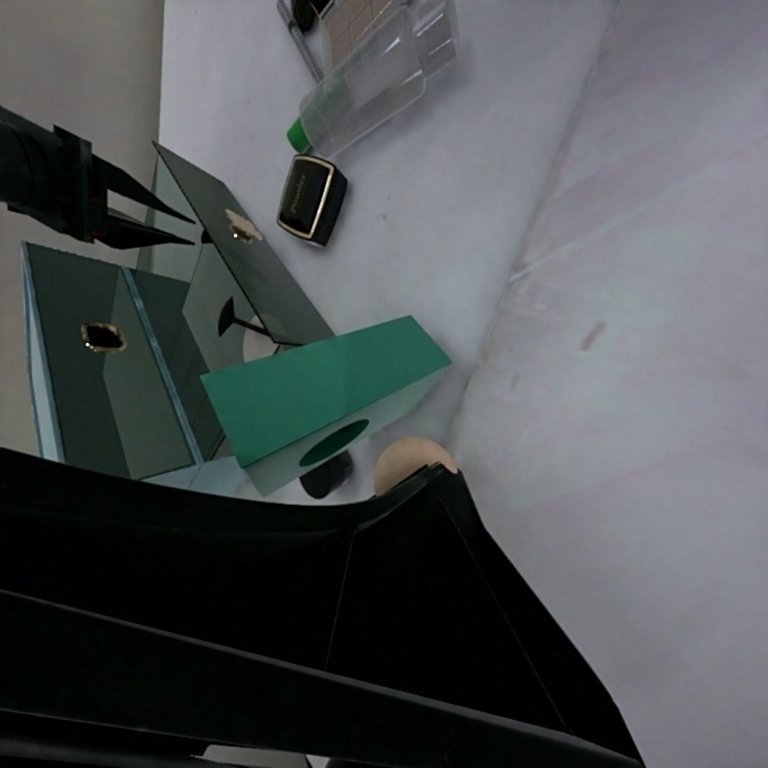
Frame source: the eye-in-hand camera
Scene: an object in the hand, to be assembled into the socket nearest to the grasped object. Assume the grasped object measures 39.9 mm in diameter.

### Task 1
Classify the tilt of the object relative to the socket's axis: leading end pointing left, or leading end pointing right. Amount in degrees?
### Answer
Right, 2°
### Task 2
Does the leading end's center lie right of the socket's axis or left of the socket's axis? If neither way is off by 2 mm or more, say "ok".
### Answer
Right
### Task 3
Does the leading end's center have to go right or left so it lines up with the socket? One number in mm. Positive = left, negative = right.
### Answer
24
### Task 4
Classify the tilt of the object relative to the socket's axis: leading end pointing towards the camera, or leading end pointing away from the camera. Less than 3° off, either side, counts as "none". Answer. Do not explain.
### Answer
none
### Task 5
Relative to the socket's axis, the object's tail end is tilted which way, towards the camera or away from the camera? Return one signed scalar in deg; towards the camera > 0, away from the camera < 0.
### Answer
-1
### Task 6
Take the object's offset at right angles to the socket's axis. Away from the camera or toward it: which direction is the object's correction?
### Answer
Away from the camera.
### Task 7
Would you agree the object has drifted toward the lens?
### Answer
Yes
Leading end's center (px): (392, 443)
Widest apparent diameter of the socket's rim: 83 px
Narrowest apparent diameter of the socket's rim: 18 px
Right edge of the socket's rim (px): (369, 420)
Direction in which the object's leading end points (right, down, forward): [-0.54, -0.78, 0.30]
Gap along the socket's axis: 20 mm
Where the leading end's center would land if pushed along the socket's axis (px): (370, 412)
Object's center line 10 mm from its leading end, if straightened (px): (404, 461)
